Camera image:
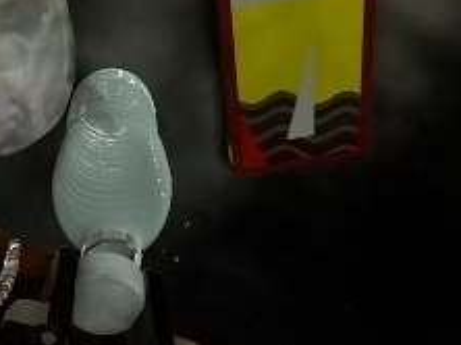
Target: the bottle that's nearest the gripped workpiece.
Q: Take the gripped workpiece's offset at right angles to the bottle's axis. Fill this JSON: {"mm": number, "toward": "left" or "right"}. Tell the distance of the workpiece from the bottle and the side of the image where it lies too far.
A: {"mm": 2.9, "toward": "left"}
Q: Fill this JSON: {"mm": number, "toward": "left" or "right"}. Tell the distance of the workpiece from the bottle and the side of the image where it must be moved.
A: {"mm": 2.9, "toward": "right"}
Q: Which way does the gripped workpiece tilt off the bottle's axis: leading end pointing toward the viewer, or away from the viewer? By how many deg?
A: Toward, 1°
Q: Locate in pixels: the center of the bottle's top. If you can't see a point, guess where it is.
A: (111, 263)
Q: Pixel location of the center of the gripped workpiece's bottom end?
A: (104, 283)
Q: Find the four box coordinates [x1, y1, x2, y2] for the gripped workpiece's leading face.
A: [64, 251, 143, 311]
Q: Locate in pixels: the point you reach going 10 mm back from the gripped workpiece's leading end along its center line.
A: (104, 303)
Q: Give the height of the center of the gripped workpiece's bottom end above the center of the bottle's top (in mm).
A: 11.6 mm
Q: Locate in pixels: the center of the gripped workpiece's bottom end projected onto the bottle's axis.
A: (112, 283)
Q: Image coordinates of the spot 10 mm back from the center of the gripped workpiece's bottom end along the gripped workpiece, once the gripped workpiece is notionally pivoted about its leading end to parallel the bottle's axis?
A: (104, 302)
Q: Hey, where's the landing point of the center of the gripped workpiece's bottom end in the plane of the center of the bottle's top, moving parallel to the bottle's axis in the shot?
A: (104, 262)
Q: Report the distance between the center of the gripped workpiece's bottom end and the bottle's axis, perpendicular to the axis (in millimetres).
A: 2.9 mm
